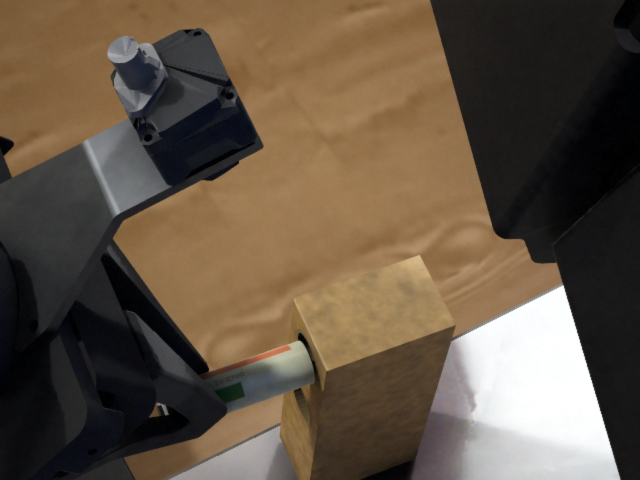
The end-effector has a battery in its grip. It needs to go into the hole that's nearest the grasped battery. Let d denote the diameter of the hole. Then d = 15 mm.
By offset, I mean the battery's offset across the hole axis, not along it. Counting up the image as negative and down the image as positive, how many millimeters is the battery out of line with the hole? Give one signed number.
+1.9 mm

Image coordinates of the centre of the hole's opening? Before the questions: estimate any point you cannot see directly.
(307, 355)

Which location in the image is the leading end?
(308, 361)

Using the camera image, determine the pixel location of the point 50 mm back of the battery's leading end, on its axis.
(158, 413)

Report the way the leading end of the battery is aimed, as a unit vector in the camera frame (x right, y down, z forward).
[0.92, -0.30, 0.27]

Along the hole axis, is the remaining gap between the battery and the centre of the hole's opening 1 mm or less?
yes

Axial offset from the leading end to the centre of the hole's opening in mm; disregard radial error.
0.7 mm

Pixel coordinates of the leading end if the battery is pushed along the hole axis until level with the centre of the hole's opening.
(310, 360)

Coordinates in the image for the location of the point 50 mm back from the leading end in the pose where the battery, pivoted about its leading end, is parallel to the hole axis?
(158, 414)
